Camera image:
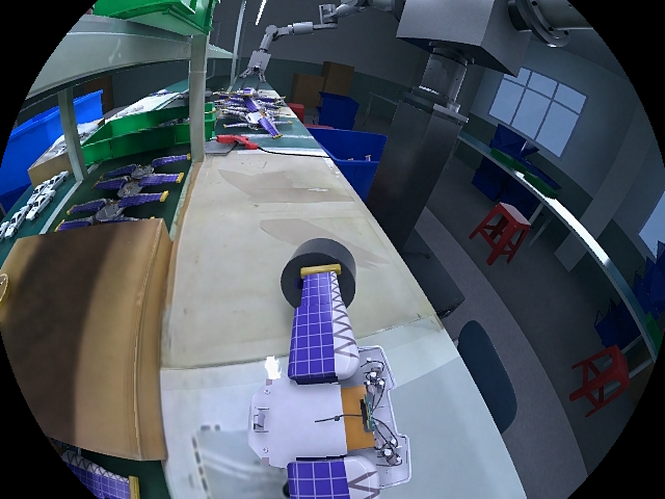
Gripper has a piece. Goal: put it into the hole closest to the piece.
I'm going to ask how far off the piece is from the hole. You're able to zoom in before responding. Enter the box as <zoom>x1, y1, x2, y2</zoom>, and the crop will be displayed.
<zoom>190, 150, 430, 390</zoom>
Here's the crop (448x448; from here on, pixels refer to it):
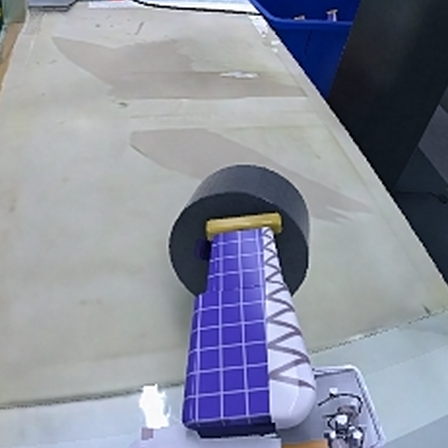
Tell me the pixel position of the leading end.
(243, 221)
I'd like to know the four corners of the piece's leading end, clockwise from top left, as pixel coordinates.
(206, 219), (279, 211), (280, 222), (208, 230)
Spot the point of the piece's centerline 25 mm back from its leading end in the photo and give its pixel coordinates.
(245, 252)
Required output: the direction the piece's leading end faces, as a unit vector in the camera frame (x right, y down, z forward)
[-0.08, -0.58, 0.81]
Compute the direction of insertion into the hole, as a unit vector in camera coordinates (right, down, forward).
[0.10, -0.36, 0.93]
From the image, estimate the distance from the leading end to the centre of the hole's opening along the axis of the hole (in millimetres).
7.4
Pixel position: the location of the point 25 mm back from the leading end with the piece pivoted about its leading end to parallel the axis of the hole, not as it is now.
(236, 242)
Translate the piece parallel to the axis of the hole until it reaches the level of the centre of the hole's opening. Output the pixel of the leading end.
(245, 215)
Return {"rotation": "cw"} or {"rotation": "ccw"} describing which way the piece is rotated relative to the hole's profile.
{"rotation": "ccw"}
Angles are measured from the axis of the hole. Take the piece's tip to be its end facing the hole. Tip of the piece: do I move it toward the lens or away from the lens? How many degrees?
Away from the lens, 11°
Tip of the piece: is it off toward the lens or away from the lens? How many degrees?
Toward the lens, 11°
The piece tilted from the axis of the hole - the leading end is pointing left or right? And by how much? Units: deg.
14° left
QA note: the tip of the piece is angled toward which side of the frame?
Left
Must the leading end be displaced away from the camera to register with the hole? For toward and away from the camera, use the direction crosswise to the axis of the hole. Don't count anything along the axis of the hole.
yes
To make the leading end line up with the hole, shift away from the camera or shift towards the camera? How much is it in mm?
28.7 mm away
